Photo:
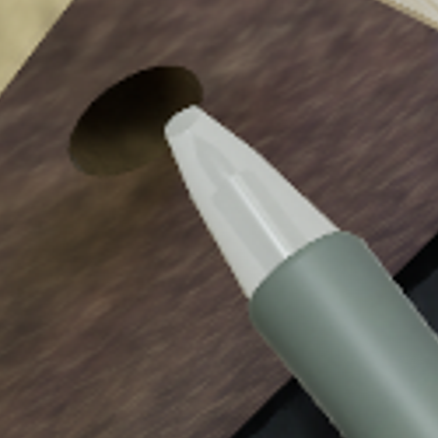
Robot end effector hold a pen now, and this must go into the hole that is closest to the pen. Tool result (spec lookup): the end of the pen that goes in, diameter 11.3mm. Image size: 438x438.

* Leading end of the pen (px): [182, 121]
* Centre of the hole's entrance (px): [136, 122]
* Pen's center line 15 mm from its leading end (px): [284, 254]
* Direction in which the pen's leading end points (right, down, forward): [-0.59, -0.77, 0.24]
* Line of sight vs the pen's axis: 64 degrees
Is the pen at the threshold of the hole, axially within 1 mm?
Yes
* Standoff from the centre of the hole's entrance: 0.5 mm
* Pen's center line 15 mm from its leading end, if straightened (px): [276, 251]
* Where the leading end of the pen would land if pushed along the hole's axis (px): [179, 117]
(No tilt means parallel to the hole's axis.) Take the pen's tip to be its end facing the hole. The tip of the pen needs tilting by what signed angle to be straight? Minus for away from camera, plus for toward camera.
-6°
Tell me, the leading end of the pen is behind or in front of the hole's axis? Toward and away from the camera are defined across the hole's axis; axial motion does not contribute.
Behind
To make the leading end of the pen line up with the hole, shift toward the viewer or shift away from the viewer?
Toward
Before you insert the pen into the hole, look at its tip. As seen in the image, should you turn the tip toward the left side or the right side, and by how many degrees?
The right side, 2 degrees
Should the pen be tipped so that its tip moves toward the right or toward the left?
Its tip should move toward the right.
